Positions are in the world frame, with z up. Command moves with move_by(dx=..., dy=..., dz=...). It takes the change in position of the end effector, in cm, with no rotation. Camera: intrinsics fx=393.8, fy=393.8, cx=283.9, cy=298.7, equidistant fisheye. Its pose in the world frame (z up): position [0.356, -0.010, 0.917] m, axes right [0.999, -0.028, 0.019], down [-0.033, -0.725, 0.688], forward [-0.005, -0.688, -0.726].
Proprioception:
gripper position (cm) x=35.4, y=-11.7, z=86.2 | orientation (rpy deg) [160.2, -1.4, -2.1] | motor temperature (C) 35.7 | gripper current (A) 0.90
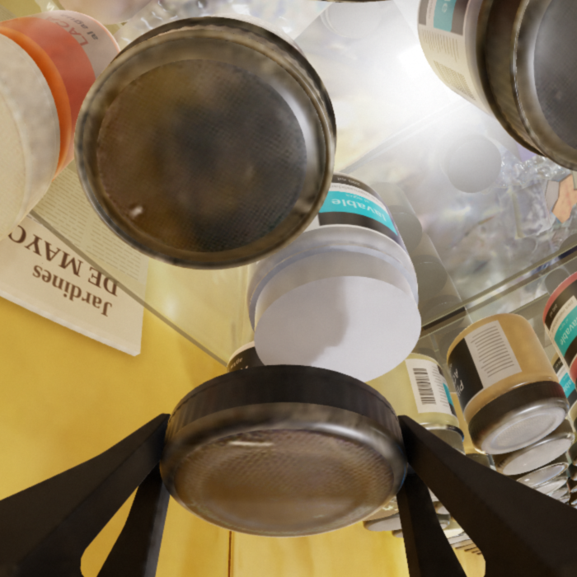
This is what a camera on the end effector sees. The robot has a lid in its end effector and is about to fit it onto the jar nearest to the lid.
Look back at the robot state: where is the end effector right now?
x=35.4, y=-11.7, z=86.2
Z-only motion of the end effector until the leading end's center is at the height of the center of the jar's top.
move_by(dx=0.0, dy=0.0, dz=-4.2)
